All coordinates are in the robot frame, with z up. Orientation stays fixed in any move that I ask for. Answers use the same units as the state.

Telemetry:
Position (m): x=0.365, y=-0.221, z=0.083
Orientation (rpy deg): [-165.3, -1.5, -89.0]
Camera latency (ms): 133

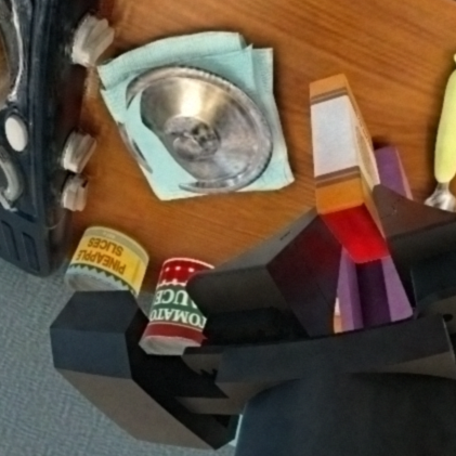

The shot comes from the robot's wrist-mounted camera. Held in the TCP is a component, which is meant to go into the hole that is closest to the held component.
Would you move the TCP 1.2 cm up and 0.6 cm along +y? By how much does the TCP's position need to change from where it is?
x=0.000, y=0.006, z=0.012
